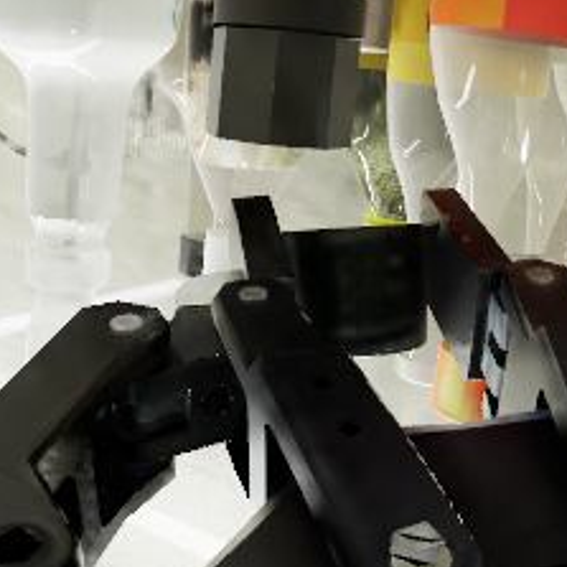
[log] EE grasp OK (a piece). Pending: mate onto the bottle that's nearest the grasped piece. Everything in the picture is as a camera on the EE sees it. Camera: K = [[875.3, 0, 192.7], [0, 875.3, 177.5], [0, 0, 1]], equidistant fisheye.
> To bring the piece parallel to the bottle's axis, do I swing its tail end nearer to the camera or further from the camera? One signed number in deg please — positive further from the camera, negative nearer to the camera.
11
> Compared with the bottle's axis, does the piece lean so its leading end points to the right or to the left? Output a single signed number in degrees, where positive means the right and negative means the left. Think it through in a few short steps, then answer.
Leading end at (341, 228)
20 mm back along its center line: (346, 328)
If it were straight, that would be at (329, 323)
The difference has a component of 16.5 px to the right
At about 4.92 px/mm, that's 16.5 / 4.92 = 3.4 mm
Its tail end leans asin(3.4 / 20) = 10° that way, so its leading end points to the left
Final answer: -10
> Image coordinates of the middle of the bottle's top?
(277, 139)
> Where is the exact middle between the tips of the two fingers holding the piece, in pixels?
(343, 239)
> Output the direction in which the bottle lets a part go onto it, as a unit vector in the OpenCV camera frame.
[0.08, -0.99, -0.14]
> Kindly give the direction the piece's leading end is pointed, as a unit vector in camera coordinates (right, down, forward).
[-0.06, -1.00, 0.08]
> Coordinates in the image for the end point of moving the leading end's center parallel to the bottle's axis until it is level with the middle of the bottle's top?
(350, 146)
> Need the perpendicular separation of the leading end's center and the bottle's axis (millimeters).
14.7 mm
